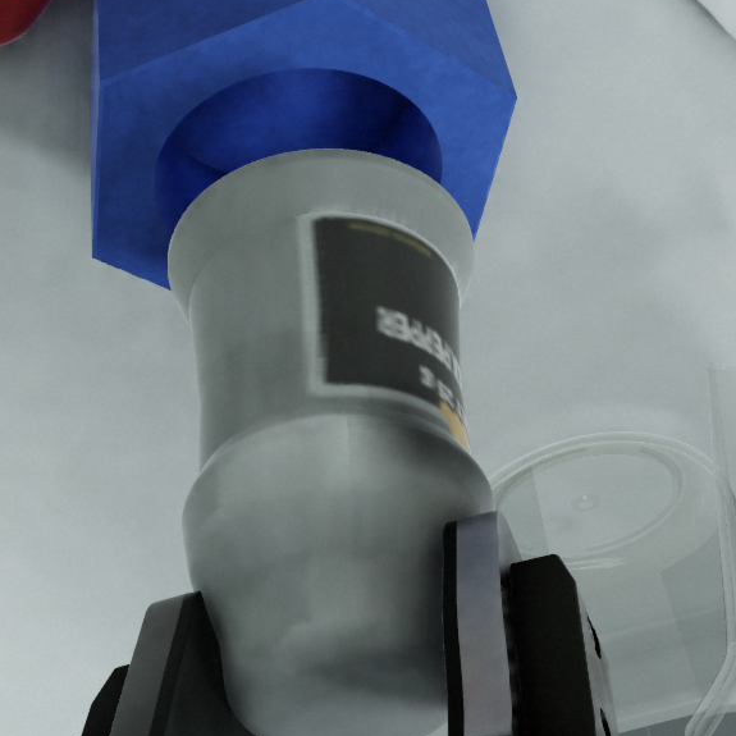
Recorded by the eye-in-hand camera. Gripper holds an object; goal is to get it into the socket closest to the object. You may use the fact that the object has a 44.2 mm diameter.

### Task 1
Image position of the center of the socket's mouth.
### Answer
(299, 182)
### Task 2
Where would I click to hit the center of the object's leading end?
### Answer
(321, 258)
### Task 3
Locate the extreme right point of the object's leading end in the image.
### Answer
(472, 242)
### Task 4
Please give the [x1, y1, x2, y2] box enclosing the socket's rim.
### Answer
[153, 68, 441, 281]
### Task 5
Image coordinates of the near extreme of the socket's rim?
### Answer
(281, 70)
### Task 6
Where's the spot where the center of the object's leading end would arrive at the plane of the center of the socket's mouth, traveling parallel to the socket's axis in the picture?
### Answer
(307, 171)
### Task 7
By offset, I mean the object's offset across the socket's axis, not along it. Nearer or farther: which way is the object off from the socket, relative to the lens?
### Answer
Nearer
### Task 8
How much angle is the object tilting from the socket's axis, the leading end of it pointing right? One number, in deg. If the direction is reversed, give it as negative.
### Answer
+4
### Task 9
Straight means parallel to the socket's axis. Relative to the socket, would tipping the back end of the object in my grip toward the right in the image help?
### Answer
Yes
